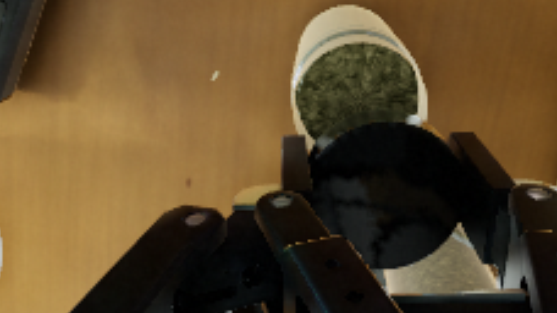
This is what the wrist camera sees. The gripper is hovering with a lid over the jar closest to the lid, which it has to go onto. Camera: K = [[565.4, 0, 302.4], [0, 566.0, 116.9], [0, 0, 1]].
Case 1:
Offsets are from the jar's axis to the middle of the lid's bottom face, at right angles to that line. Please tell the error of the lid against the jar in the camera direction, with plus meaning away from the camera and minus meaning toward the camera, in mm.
+21.6 mm

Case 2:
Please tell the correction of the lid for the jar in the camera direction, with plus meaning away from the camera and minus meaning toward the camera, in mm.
-21.6 mm
